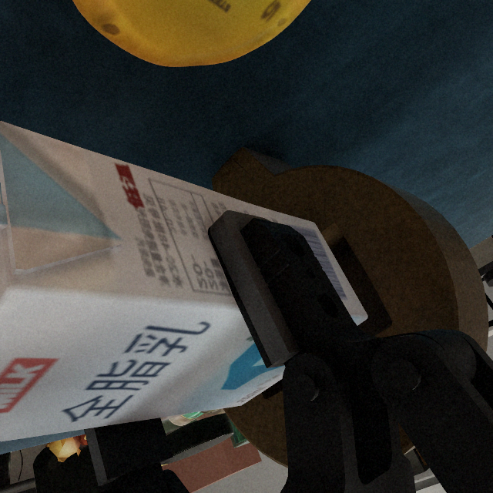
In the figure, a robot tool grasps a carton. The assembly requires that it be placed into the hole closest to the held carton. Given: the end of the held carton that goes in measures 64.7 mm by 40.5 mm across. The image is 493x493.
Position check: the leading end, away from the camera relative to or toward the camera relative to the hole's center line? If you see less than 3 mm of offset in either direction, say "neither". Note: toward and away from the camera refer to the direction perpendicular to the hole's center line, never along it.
toward
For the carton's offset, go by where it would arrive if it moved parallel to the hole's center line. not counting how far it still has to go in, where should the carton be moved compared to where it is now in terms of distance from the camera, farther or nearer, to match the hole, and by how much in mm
farther, 6.3 mm
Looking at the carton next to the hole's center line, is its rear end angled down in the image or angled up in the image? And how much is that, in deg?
4 deg up
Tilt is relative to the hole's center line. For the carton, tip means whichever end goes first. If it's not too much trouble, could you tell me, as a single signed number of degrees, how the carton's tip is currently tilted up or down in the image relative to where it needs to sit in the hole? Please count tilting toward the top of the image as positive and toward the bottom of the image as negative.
-4°
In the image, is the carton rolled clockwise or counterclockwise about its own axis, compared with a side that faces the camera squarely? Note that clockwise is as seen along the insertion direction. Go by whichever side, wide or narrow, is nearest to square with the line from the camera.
counterclockwise
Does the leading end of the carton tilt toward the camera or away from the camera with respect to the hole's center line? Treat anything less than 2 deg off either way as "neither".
neither
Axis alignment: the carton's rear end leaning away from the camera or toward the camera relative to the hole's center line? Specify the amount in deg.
1 deg away
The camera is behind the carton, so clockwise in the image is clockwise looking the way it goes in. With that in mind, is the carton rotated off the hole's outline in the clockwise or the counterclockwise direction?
It's rotated off in the counterclockwise direction.
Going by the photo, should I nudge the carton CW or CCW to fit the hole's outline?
Nudge it 3° CW.
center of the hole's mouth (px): (298, 315)
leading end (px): (277, 316)
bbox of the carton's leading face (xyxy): [207, 221, 371, 407]
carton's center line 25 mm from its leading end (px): (229, 314)
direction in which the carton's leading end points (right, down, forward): [0.68, 0.15, 0.72]
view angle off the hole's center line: 35 deg
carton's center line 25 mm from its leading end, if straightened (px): (230, 319)
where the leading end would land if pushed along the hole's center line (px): (311, 314)
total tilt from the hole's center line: 5 deg
